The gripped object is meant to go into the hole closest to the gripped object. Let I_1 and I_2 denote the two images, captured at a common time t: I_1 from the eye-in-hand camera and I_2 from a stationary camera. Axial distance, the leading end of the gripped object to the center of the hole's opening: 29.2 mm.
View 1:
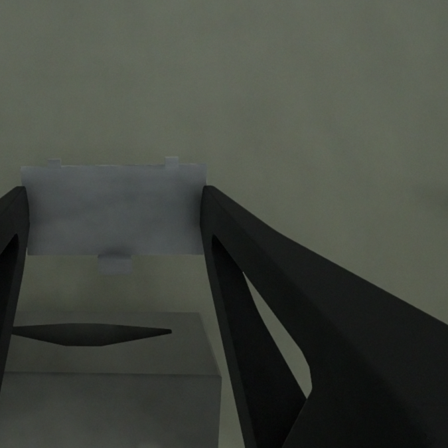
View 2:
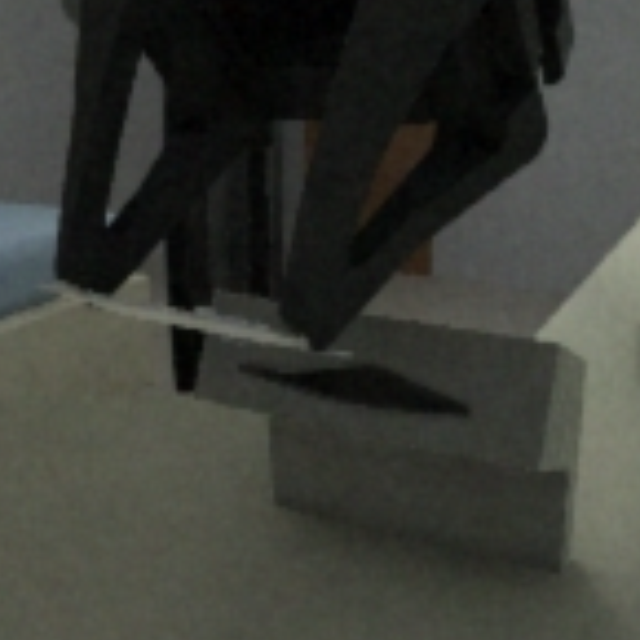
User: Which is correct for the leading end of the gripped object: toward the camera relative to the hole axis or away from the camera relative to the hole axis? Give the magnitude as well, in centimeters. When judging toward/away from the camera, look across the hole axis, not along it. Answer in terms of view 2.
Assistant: Away, 1.19 cm
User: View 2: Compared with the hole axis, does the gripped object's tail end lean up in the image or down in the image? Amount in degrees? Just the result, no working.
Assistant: Up, 0.6 degrees
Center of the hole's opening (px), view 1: (84, 334)
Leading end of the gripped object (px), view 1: (115, 270)
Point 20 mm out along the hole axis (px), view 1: (82, 285)
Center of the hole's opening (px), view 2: (346, 380)
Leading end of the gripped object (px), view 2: (244, 333)
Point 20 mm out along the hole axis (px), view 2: (306, 371)
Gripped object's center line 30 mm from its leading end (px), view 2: (157, 305)
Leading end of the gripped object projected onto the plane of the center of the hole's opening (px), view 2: (309, 351)
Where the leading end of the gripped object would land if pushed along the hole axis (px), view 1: (116, 346)
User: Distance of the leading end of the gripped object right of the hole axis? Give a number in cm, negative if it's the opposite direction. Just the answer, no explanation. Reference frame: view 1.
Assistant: 1.13
